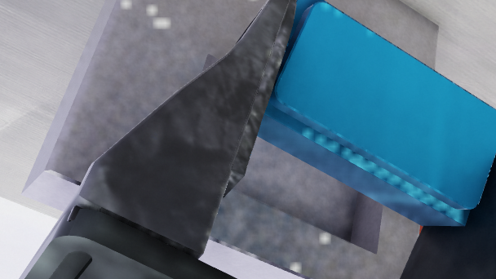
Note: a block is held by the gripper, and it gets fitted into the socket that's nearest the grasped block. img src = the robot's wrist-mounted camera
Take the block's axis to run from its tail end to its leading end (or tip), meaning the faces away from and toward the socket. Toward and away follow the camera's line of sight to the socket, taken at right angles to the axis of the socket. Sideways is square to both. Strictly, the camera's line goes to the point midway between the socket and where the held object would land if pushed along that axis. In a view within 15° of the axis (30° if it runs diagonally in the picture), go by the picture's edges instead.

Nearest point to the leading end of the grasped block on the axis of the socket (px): (346, 126)
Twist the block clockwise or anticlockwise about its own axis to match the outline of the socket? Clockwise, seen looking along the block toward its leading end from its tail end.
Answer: Anticlockwise
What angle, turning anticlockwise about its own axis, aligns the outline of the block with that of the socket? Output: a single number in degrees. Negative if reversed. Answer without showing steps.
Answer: +4
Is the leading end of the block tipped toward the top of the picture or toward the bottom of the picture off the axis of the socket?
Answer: Up
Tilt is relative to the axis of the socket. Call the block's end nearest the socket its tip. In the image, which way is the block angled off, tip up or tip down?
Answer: Tip up
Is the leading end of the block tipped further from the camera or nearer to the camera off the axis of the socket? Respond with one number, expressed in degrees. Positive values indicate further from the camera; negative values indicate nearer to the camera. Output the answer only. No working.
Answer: +17
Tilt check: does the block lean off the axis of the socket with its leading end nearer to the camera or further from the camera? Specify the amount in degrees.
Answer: Further, 17°
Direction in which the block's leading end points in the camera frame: [-0.41, 0.15, 0.90]
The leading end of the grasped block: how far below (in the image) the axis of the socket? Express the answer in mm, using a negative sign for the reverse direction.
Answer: -0.5
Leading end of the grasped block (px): (351, 121)
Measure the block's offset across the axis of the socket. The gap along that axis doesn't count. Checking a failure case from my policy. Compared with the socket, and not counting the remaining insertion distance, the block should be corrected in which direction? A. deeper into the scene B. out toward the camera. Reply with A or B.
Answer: B
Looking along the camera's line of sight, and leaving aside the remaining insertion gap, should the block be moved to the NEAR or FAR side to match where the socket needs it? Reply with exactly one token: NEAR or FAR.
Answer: NEAR
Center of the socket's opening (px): (294, 156)
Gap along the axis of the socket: 24.9 mm
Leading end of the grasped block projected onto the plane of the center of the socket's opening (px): (298, 151)
